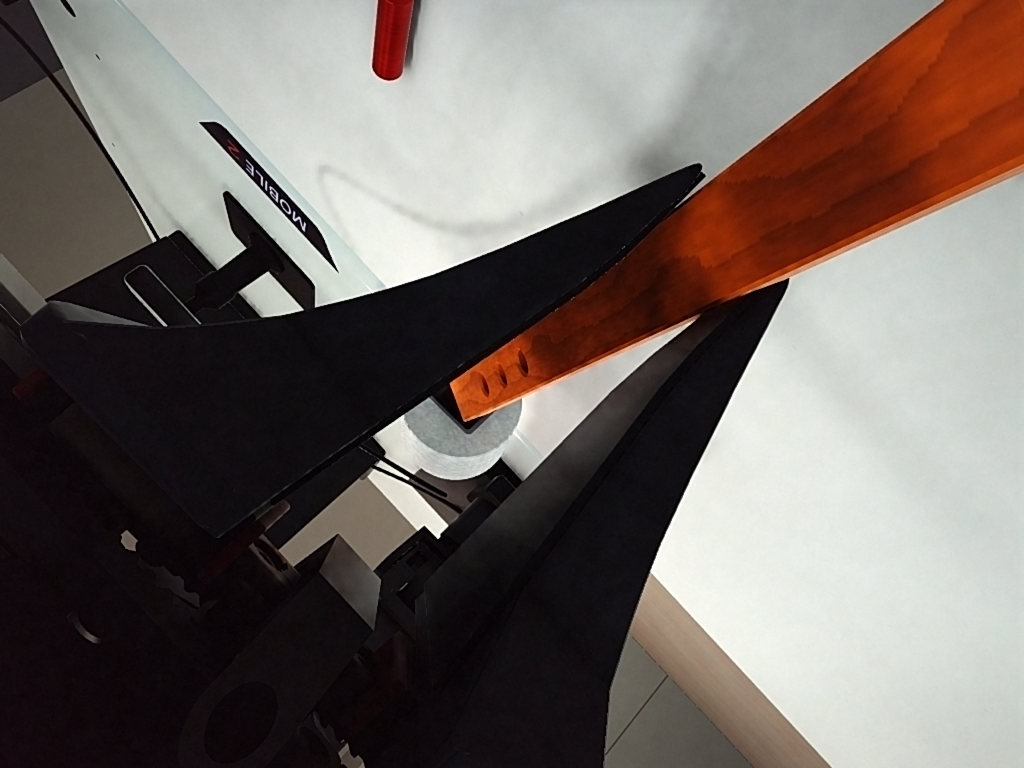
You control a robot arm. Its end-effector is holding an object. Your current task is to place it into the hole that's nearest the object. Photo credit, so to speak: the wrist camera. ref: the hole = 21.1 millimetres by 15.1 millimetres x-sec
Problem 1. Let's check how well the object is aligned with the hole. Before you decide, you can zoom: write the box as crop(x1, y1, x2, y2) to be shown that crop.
crop(390, 280, 570, 460)
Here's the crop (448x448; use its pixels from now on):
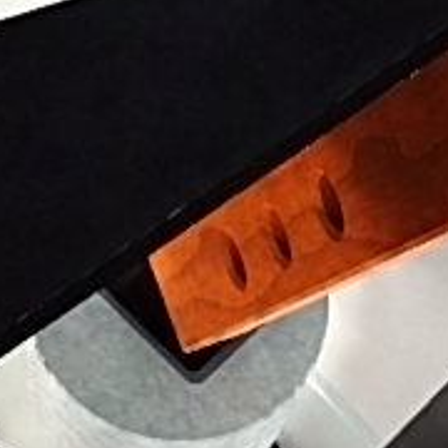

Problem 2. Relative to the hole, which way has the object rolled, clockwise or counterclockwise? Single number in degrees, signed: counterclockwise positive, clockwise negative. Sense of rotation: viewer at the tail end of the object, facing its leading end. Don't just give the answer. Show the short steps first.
Across its leading end, its midline runs from (176, 243) to (213, 343)
Matched to the hole, that would run from (159, 253) to (230, 333)
So it's rolled about 23° clockwise
Final answer: -23

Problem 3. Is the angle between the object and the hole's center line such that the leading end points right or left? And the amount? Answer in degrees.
10° left

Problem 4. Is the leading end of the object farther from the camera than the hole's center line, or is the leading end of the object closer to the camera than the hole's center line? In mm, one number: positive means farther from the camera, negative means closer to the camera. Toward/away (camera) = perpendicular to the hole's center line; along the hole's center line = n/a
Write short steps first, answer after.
Leading end at (195, 293), hole at (179, 295)
Gap along the axis ≈ 8.3 mm
Pushed straight in, it lands at (190, 311)
Its miss has a component of 12.2 px closer to the camera
Scale that way ≈ 6.13 px/mm
Offset = 12.2 / 6.13 = 2.0 mm
Final answer: -2.0

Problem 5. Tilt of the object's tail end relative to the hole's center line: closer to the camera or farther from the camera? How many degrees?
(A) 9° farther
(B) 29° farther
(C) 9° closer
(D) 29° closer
C

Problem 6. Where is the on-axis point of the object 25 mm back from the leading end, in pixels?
(236, 269)

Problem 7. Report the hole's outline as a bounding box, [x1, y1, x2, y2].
[96, 218, 261, 375]

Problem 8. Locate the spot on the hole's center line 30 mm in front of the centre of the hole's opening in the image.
(196, 226)

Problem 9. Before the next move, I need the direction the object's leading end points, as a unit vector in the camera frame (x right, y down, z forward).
[-0.28, 0.15, 0.95]

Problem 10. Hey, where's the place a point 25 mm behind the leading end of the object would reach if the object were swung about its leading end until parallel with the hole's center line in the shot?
(210, 234)
